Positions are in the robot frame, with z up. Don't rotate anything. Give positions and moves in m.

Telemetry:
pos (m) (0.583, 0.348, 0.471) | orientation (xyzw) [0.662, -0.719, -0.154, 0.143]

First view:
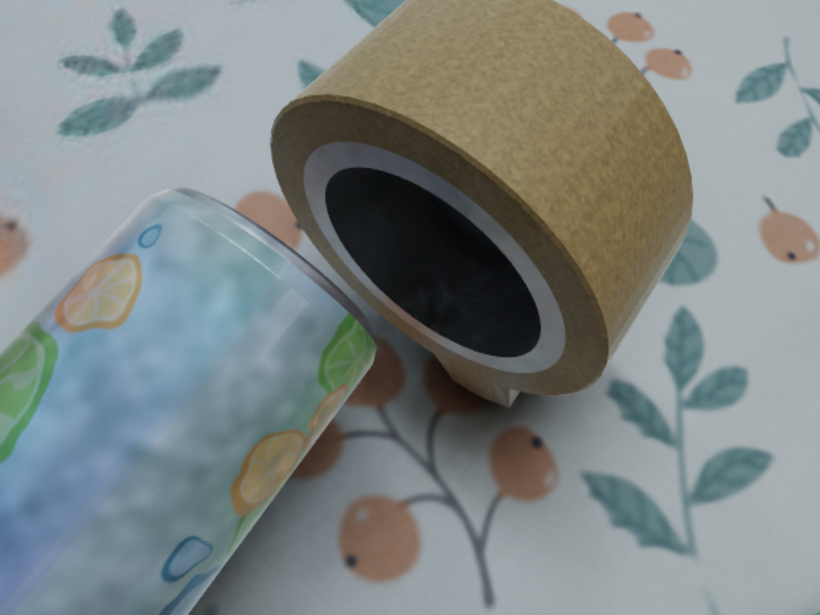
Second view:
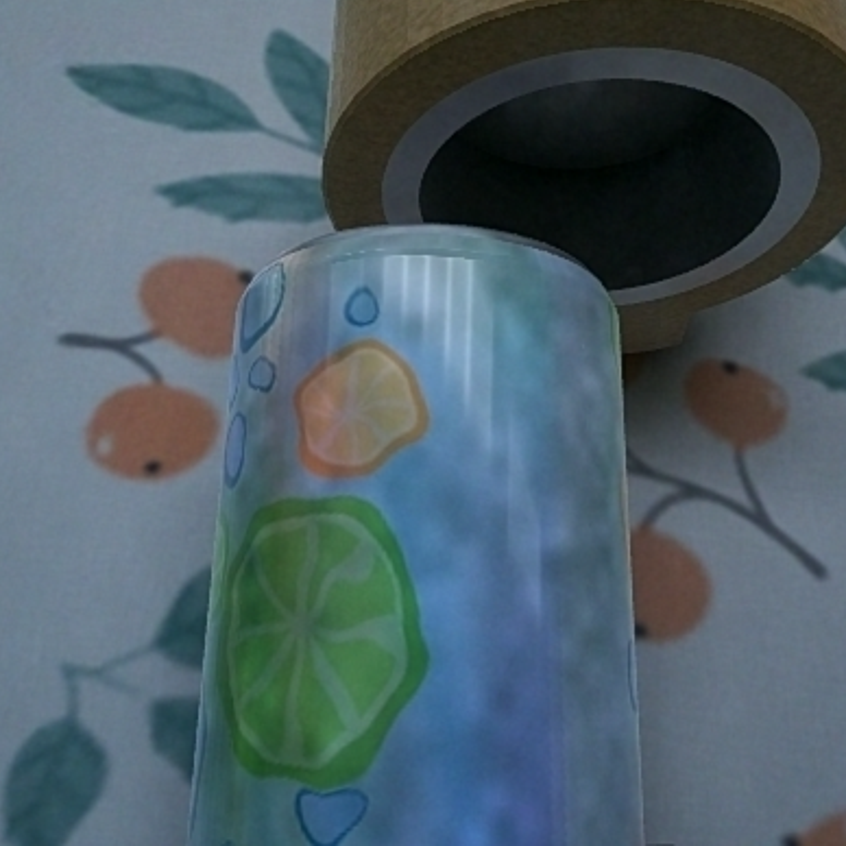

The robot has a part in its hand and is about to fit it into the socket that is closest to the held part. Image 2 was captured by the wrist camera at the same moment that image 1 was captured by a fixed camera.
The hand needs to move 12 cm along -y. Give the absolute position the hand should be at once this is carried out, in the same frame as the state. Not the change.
(0.583, 0.228, 0.471)
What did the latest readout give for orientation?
[0.662, -0.719, -0.154, 0.143]
